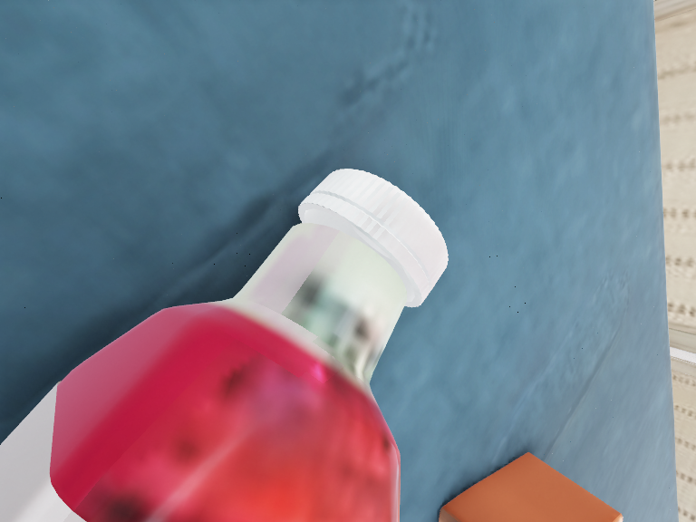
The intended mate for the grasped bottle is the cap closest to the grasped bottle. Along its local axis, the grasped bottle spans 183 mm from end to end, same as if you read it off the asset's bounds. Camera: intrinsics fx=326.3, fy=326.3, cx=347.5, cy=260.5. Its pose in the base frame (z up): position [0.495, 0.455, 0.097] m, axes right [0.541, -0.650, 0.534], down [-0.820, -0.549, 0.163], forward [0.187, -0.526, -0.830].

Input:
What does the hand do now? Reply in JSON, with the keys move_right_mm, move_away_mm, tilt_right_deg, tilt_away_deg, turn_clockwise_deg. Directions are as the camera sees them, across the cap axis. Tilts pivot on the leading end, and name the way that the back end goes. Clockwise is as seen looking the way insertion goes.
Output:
{"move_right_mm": 0.3, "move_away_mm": 2.2, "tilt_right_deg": -7, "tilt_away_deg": 9, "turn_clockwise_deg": 0}

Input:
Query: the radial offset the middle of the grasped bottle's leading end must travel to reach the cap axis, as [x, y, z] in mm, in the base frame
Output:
[-0.2, -1.4, -1.7]

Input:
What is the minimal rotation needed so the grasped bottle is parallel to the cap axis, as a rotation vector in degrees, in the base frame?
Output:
[-2, -12, -1]

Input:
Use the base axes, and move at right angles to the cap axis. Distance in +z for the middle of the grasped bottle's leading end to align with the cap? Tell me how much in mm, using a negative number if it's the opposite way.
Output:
-1.7

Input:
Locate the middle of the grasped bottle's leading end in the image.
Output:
[345, 269]

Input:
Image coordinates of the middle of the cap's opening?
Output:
[357, 258]

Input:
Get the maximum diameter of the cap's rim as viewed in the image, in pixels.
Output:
139 px

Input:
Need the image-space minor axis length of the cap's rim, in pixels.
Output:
40 px

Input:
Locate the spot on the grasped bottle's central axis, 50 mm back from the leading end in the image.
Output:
[210, 481]

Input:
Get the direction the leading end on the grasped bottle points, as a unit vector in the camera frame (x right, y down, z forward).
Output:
[0.49, -0.77, 0.41]

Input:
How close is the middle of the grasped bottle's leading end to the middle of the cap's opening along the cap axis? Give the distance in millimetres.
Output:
4.7 mm

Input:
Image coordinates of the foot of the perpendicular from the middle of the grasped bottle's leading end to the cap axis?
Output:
[345, 271]

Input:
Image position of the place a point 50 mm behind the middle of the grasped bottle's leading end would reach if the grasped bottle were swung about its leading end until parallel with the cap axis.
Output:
[195, 449]

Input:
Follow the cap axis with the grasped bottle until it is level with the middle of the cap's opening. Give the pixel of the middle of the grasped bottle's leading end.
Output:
[357, 255]

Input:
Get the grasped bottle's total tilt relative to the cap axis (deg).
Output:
12°
